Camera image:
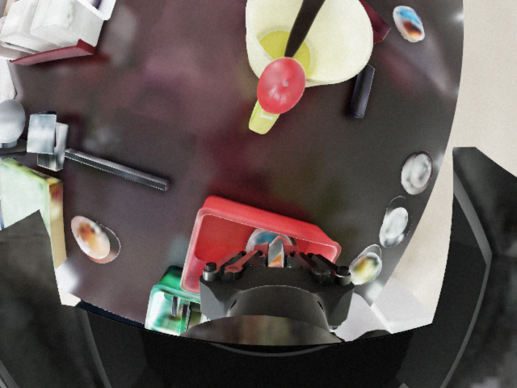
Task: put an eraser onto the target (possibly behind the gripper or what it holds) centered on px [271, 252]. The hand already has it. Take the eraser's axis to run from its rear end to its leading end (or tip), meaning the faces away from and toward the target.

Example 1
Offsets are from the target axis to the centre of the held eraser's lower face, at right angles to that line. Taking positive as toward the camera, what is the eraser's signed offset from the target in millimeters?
+14.0 mm

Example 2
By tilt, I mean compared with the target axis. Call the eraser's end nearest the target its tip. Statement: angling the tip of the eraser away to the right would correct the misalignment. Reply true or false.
false

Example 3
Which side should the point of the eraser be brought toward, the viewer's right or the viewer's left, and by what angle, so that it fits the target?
The viewer's left, 10°

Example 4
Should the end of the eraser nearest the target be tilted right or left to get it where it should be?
left

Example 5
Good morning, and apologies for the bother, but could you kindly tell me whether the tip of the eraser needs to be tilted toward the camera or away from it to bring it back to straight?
Toward

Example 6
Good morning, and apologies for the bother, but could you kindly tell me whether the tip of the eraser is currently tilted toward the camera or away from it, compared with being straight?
Away

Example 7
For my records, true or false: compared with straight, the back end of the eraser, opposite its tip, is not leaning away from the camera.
True

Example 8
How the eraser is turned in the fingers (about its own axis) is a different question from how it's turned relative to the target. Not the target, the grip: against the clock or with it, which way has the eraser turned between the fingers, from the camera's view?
with
